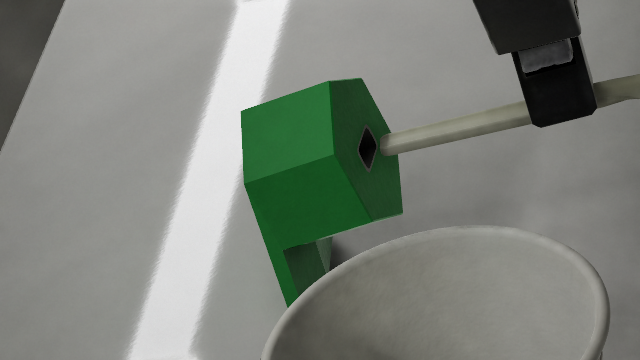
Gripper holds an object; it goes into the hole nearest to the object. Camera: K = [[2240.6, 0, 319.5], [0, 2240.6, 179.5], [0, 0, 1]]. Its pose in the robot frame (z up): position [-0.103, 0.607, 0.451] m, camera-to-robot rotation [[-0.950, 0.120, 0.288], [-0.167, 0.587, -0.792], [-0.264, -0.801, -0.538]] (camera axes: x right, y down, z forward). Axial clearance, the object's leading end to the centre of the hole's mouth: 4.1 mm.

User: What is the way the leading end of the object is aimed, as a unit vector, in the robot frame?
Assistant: [0.99, 0.17, -0.01]
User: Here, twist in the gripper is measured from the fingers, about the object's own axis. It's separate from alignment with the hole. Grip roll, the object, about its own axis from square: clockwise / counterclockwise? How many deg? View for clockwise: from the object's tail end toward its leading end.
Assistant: clockwise, 3°
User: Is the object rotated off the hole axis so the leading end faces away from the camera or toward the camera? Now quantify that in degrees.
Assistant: toward, 14°
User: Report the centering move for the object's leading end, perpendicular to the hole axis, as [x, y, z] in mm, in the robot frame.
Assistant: [0.3, 0.7, 1.4]
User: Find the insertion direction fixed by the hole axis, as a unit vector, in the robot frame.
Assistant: [0.98, 0.00, -0.21]
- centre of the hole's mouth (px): [367, 148]
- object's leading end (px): [380, 146]
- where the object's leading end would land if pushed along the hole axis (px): [369, 150]
